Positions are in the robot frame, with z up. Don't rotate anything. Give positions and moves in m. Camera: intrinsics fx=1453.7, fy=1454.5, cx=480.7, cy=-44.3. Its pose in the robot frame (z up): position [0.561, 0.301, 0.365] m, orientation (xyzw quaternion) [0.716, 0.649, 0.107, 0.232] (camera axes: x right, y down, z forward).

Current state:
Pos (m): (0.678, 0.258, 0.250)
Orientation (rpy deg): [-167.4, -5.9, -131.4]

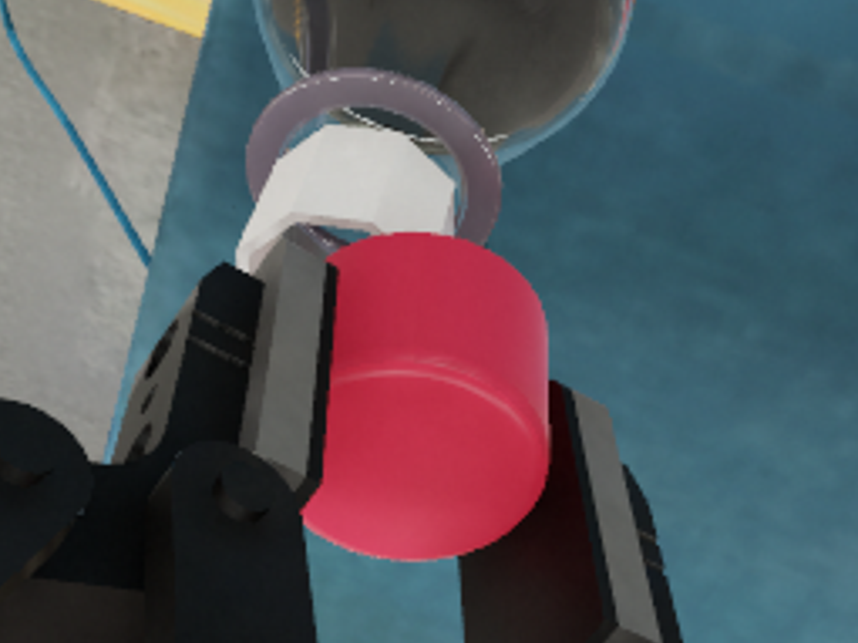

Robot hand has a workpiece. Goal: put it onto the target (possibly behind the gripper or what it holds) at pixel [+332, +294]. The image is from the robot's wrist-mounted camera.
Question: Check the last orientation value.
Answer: [-167.4, -5.9, -131.4]

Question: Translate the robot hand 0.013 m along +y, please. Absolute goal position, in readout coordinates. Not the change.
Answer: (0.678, 0.271, 0.250)

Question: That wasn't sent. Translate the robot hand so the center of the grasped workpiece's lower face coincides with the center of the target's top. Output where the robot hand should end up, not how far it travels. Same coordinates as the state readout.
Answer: (0.674, 0.248, 0.248)
